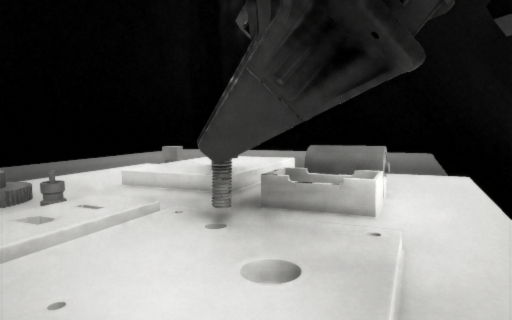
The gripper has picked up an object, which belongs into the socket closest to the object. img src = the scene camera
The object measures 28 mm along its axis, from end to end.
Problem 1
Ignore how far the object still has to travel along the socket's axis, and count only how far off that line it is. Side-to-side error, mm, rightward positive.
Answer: 3 mm

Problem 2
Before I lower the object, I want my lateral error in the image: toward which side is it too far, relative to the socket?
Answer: The right.

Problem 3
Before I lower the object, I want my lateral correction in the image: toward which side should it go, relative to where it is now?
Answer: The left.

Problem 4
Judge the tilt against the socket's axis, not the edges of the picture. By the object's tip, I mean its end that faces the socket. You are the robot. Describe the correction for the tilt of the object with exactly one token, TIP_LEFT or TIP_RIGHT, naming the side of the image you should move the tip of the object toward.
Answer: TIP_RIGHT

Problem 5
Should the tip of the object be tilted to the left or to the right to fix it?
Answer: The tip should be tilted to the right.

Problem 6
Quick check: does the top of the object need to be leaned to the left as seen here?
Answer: Yes.
